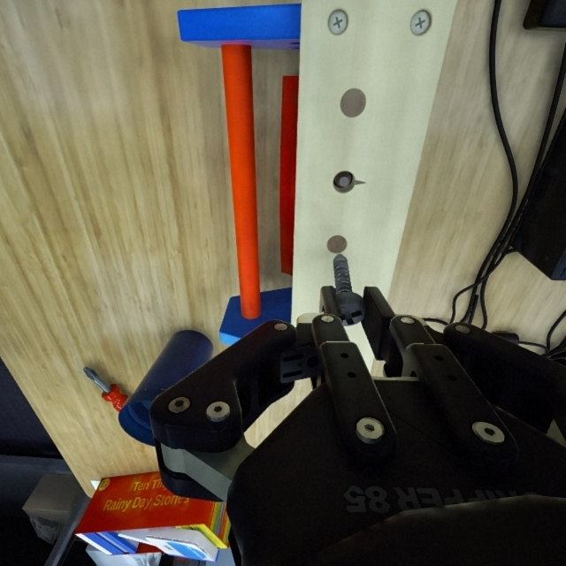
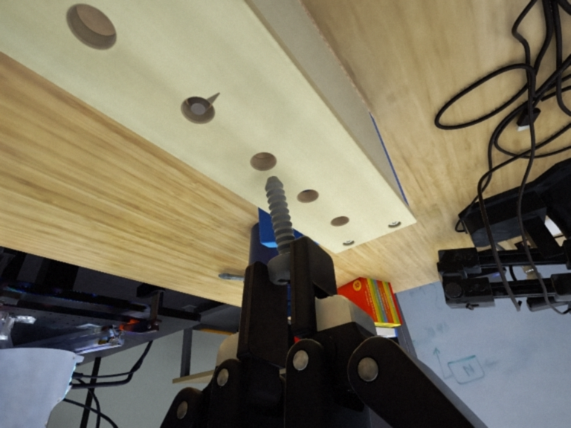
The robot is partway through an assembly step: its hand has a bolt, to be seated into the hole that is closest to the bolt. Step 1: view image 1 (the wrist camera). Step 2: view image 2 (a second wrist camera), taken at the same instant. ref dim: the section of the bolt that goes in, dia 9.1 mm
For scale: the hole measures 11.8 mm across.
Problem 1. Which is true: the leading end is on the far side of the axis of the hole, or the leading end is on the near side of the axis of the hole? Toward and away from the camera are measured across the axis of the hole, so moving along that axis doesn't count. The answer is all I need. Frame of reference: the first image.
far side
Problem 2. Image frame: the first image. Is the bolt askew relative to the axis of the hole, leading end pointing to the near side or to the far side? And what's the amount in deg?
near side, 8 degrees
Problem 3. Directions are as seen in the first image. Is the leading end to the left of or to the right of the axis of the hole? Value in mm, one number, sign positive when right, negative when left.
+0.1
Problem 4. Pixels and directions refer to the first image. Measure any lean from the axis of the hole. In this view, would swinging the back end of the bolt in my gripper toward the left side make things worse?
Yes
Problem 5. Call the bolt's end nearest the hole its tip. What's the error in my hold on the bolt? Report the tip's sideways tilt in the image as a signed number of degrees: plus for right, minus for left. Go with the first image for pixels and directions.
2°
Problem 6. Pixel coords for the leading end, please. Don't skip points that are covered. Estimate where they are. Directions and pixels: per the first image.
(339, 257)
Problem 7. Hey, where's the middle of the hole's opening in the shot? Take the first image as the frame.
(337, 244)
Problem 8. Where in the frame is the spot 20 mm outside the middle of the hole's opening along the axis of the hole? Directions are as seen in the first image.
(339, 259)
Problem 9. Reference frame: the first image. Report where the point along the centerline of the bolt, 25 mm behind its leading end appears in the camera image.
(343, 283)
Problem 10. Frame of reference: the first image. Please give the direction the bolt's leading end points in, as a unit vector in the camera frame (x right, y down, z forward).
[0.05, -0.67, 0.74]
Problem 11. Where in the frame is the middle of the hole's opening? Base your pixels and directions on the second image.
(263, 161)
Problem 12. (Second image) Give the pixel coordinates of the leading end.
(272, 179)
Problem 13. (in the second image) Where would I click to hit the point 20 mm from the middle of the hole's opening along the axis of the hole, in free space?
(266, 194)
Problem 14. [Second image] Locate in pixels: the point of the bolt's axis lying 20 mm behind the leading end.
(280, 215)
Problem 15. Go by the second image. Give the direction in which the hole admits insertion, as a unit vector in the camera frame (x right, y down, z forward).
[-0.10, -0.83, 0.55]
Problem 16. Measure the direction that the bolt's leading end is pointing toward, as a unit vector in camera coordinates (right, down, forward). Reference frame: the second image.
[-0.19, -0.88, 0.44]
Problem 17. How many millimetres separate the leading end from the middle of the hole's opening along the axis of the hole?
9.4 mm
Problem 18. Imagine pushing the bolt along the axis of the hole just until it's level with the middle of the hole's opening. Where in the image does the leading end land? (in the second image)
(271, 165)
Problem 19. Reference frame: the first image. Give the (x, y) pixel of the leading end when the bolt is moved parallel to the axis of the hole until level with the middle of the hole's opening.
(338, 250)
